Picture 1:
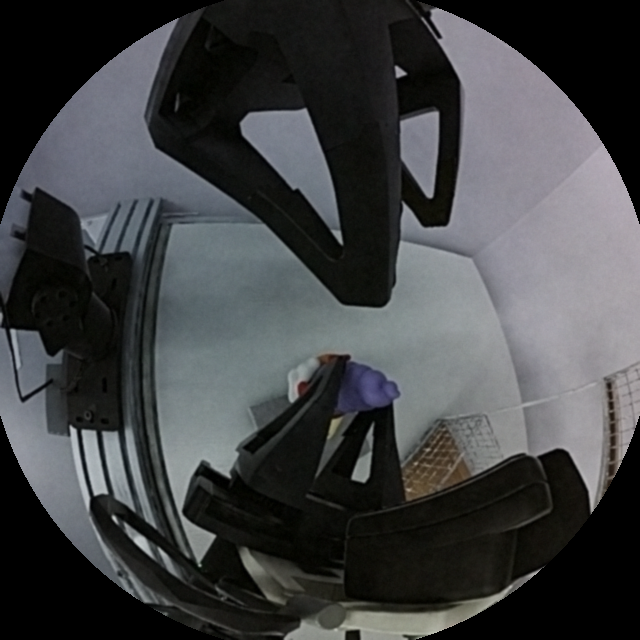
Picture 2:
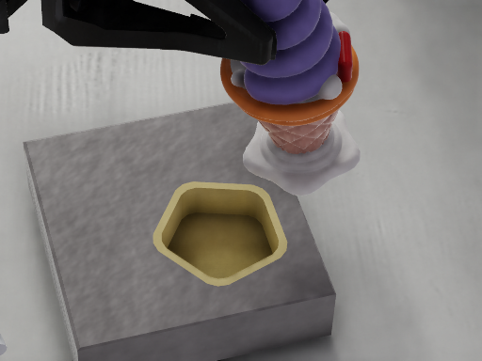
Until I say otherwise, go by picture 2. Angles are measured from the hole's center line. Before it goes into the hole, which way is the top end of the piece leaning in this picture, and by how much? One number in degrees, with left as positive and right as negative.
8°

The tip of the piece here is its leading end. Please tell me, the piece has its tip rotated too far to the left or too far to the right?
Too far to the right.

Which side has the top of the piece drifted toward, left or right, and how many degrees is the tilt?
Left, 8°

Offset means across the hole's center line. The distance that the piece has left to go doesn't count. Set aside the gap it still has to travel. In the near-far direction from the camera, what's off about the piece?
It's too far from the camera.

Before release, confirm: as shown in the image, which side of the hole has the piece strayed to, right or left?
Right

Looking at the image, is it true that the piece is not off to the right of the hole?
No
